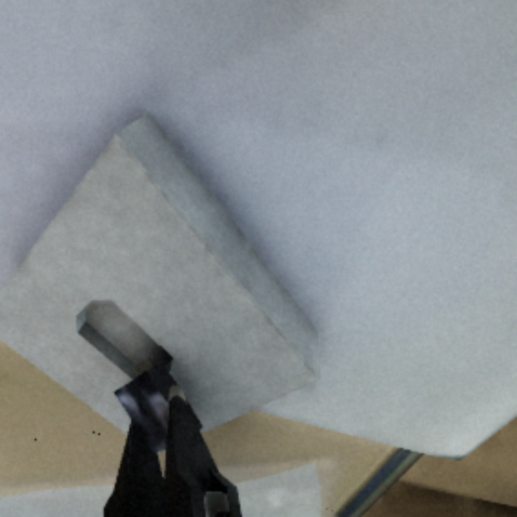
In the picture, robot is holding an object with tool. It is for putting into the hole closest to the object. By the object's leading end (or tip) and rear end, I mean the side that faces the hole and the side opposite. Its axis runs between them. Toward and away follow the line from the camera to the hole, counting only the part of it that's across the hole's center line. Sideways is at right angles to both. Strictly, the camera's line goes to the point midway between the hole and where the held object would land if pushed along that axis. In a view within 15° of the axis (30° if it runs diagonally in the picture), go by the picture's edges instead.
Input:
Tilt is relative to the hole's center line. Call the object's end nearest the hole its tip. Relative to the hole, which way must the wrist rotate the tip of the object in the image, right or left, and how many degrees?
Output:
Left, 24 degrees
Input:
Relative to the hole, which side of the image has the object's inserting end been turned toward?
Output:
Right
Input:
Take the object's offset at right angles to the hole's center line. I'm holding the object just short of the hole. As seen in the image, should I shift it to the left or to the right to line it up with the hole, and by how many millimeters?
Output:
To the left, 22.2 mm
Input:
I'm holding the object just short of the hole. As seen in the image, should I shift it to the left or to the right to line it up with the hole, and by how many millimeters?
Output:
To the left, 22.2 mm
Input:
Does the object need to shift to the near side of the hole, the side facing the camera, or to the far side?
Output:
near
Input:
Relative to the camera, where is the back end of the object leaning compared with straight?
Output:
Toward the camera
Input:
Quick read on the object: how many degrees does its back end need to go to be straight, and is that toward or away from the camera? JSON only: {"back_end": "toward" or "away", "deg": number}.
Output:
{"back_end": "away", "deg": 7}
